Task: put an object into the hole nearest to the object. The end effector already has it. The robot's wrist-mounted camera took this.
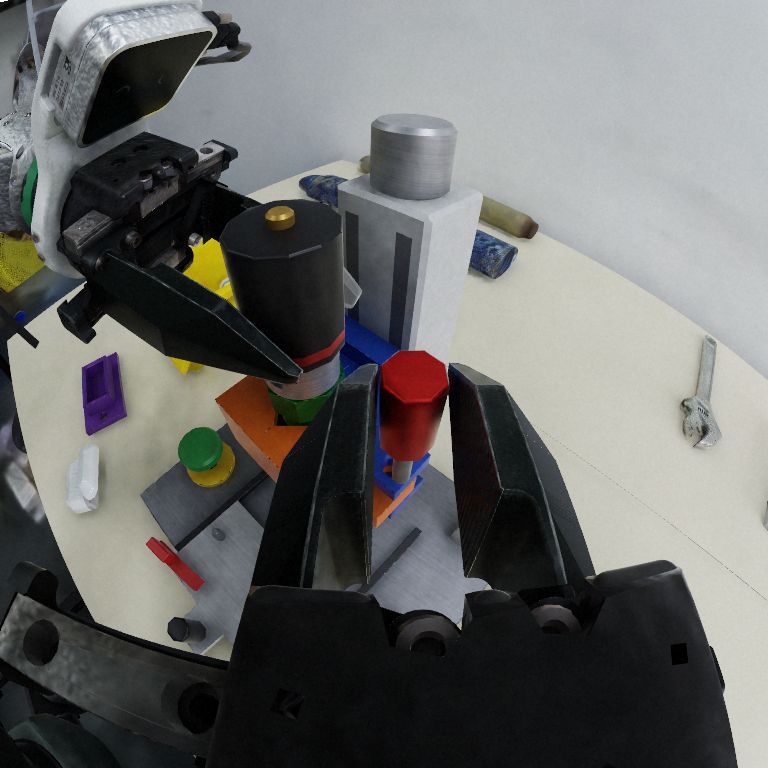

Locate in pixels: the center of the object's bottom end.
[399, 480]
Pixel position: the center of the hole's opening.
[392, 466]
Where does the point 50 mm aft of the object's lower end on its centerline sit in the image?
[410, 406]
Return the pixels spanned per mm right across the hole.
2.6
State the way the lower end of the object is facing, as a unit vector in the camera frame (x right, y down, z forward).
[-0.01, 0.59, 0.81]
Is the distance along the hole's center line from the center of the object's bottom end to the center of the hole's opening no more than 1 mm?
No
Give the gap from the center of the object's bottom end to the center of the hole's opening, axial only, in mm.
4.5 mm
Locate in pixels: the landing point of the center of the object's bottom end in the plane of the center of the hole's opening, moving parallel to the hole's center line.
[399, 485]
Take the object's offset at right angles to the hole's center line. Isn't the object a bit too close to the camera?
Yes
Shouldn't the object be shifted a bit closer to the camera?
No
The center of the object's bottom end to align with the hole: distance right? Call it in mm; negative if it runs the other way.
-3.5
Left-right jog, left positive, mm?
3.5 mm
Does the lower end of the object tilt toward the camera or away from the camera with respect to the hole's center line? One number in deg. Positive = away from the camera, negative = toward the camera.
3
